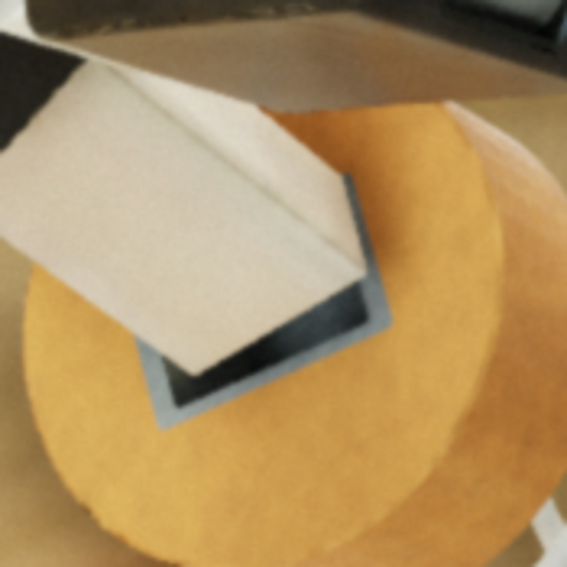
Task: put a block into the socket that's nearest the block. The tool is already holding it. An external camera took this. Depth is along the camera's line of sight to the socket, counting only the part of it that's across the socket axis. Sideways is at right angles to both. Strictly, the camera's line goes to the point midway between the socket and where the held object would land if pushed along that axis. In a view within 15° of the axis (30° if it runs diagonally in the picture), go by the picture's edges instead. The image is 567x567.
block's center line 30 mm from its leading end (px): [106, 152]
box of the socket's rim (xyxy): [141, 192, 370, 410]
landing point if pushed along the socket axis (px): [294, 290]
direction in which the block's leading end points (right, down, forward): [0.53, 0.41, 0.75]
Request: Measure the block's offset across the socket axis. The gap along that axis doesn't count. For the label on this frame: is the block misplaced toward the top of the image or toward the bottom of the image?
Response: Top
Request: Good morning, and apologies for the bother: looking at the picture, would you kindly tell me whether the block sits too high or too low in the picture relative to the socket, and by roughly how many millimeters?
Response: Too high, by 3.0 mm
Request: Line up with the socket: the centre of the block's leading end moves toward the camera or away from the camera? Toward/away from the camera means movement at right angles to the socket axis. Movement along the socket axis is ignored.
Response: away
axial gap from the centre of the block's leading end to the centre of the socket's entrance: 5.8 mm
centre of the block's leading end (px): [268, 277]
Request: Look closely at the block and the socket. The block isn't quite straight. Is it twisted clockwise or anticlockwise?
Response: anticlockwise
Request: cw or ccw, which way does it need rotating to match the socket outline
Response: cw
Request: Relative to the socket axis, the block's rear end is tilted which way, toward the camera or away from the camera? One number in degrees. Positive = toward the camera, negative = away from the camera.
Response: -12
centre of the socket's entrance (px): [254, 301]
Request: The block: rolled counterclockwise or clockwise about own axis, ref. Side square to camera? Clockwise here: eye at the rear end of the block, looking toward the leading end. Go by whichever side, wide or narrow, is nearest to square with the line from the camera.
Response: clockwise
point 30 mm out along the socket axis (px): [115, 233]
